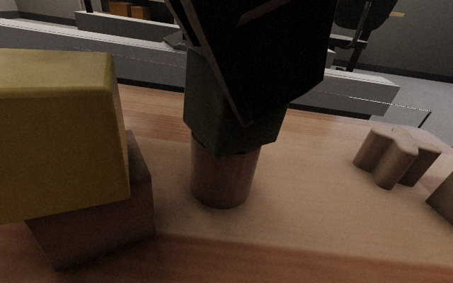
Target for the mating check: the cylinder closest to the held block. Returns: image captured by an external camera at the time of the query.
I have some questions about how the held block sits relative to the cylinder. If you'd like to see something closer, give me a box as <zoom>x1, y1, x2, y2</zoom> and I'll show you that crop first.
<zoom>170, 60, 310, 200</zoom>
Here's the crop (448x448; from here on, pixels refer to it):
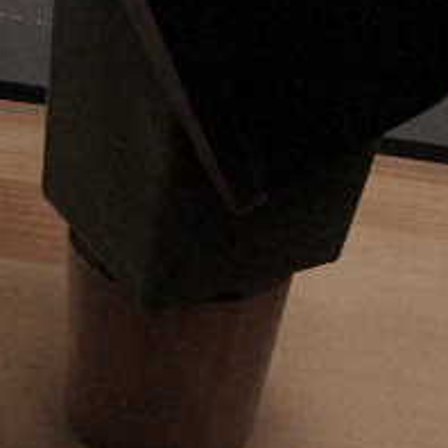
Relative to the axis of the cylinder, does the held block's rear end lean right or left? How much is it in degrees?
2° right
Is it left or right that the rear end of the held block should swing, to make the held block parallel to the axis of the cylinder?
Left
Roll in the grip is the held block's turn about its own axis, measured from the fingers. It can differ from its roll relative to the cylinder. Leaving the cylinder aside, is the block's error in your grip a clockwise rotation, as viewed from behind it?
No
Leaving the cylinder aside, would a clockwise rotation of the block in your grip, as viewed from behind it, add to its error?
No
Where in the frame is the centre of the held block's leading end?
(188, 225)
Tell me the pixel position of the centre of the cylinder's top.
(183, 234)
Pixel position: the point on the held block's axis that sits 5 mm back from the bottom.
(194, 190)
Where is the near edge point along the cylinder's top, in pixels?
(172, 302)
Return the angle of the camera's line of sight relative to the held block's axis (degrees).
59
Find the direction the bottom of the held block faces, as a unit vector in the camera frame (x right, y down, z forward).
[-0.15, 0.82, 0.55]
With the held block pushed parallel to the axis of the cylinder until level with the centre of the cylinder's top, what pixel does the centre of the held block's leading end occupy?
(186, 234)
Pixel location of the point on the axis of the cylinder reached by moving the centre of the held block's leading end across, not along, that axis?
(184, 225)
